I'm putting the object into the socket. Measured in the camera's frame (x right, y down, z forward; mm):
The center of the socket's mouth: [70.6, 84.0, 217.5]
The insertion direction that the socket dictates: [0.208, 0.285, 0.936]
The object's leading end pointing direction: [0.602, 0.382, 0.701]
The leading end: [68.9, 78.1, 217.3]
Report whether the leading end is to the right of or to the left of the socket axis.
Left
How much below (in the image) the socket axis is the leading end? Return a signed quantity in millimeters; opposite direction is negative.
-6
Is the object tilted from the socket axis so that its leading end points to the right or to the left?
Right
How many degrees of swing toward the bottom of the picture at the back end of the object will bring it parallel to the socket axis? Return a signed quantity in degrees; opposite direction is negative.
9
